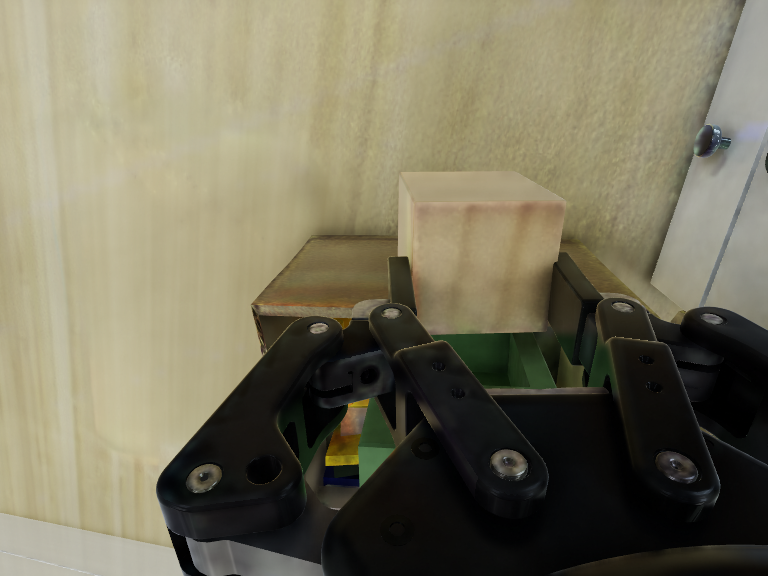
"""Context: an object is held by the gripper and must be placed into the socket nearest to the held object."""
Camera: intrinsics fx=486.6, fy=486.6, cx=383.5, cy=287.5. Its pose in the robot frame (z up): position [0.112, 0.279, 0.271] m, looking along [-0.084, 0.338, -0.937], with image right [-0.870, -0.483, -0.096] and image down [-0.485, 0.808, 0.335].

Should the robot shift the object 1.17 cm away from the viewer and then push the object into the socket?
No. Tilt the object's tail end 3 deg away from the viewer, pivoting on its leading end. Twist it 9 deg clockwise, as seen from its tail end. Then make that move, and slide it straight in.

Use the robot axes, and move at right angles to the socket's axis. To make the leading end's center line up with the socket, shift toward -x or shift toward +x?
-x

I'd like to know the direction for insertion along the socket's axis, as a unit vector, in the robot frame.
[-0.50, 0.87, 0.00]

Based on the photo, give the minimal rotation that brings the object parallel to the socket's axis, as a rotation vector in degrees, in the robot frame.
[3, 2, 1]

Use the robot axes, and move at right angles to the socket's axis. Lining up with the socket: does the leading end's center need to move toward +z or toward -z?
-z

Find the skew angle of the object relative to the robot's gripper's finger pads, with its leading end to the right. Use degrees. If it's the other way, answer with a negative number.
-2

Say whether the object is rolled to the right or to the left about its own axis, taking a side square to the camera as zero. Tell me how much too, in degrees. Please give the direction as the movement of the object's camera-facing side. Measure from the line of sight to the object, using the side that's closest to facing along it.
14 deg right

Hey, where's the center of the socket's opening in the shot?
(461, 352)

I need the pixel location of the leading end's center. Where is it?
(463, 302)

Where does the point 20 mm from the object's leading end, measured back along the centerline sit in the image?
(467, 254)

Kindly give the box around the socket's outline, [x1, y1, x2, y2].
[400, 326, 530, 387]

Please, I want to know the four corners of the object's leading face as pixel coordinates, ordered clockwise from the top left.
(397, 278), (504, 276), (547, 332), (410, 336)

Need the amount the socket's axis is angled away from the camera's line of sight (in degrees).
63

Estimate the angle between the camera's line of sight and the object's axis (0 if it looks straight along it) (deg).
65

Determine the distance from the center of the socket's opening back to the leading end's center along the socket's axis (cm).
2.77

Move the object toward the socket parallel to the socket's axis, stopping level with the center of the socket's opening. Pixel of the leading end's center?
(460, 365)

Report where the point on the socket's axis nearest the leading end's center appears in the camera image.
(464, 292)

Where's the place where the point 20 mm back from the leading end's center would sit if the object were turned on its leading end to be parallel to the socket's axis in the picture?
(465, 253)

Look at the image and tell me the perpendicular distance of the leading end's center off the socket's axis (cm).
1.17
